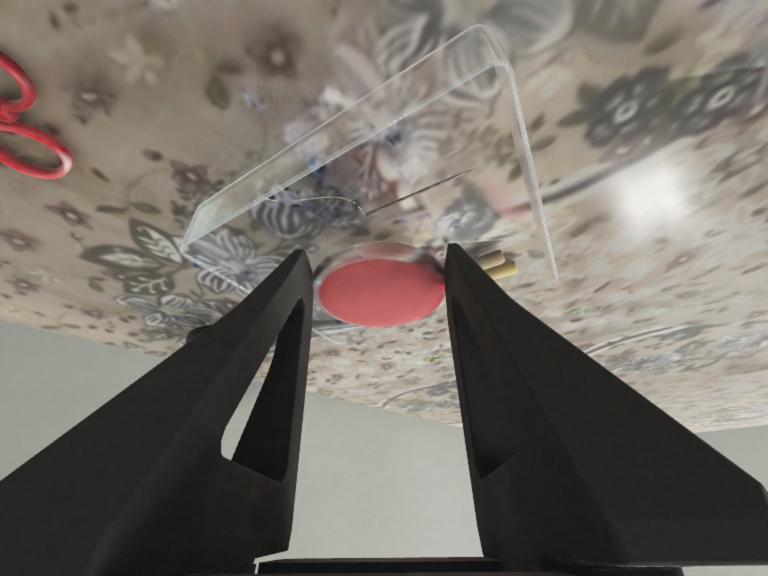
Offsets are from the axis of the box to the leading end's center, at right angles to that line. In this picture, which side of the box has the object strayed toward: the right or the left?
It has strayed toward the left.
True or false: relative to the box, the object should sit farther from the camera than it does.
False
